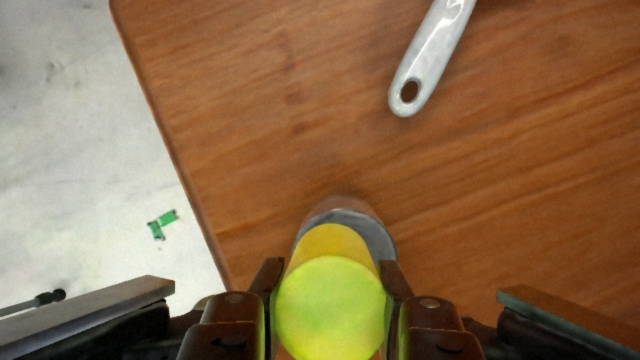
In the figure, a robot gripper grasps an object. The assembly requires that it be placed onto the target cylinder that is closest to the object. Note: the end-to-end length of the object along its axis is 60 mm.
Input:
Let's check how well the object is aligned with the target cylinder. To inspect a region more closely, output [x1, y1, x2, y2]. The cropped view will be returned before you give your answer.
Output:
[130, 100, 390, 360]
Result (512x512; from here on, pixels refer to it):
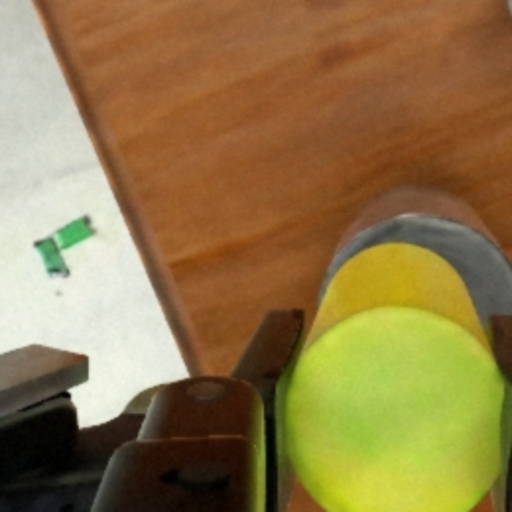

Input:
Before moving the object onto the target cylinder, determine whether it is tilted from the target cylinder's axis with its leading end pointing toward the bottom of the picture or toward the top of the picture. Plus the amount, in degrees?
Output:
1.5 degrees down

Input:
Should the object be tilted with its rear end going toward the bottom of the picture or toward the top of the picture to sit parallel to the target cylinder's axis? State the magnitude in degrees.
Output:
1.5 degrees down
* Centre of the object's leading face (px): (396, 316)
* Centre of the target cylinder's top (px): (421, 320)
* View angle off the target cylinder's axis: 14.8 degrees

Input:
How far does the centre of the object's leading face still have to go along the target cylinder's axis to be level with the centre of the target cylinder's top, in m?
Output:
Can't tell exactly when looking along the axis: probably 0.0000 to 0.0150 m. A side view would help.
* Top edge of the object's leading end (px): (397, 242)
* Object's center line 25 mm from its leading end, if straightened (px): (396, 354)

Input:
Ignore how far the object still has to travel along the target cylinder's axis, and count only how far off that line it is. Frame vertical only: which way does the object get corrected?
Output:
Toward the bottom

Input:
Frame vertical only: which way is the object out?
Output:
Toward the top

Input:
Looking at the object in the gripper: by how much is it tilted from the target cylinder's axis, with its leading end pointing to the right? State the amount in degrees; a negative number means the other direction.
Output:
0.0

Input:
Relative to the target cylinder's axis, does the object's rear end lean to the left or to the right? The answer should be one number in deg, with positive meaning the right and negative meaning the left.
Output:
0.0
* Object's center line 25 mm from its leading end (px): (396, 350)
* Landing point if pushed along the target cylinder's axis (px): (396, 310)
